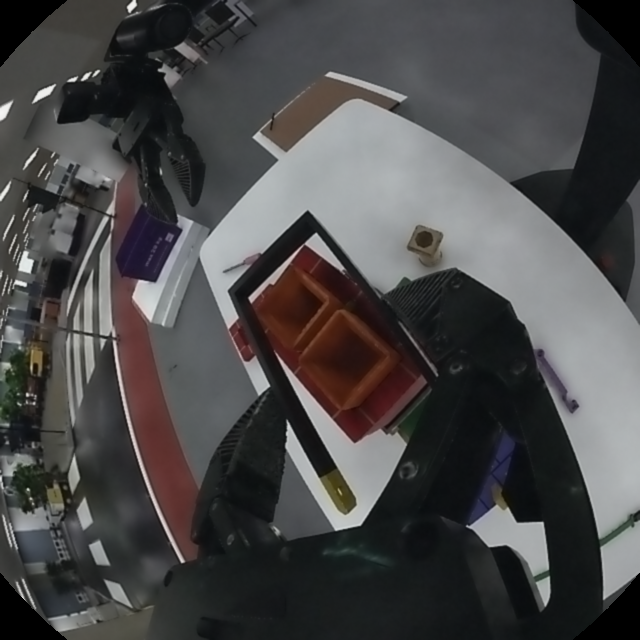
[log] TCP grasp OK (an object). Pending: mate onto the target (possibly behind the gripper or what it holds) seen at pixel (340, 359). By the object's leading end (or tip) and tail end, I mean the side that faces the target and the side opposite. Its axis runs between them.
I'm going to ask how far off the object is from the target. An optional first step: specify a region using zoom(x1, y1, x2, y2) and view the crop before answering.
zoom(190, 200, 570, 580)
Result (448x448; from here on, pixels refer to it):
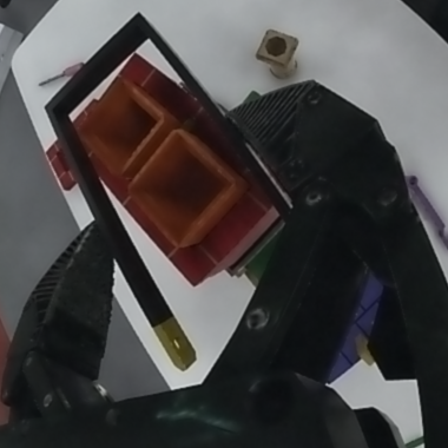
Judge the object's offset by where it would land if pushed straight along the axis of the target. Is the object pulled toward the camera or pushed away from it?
pushed
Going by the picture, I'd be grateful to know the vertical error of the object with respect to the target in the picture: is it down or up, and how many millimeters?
Up, 2.5 mm
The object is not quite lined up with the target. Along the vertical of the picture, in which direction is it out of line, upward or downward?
Upward
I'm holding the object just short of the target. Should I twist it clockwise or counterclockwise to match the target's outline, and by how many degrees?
Counterclockwise, 12 degrees.
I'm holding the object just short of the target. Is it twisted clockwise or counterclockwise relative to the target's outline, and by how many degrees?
Clockwise, 12 degrees.
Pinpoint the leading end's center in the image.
[171, 181]
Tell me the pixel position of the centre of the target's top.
[177, 187]
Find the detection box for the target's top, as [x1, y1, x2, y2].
[123, 124, 241, 252]
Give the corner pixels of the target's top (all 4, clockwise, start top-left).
[176, 124], [241, 183], [178, 252], [123, 190]
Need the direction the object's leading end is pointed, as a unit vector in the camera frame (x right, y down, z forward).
[0.49, 0.18, 0.86]
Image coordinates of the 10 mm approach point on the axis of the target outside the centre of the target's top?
[168, 186]
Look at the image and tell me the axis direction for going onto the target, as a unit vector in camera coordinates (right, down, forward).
[0.48, 0.18, 0.86]
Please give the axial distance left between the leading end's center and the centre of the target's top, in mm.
2.0 mm
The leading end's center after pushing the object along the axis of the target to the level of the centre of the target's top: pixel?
[173, 181]
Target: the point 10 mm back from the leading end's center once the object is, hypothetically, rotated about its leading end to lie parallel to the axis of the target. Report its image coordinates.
[161, 179]
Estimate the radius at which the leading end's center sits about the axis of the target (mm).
3.6 mm
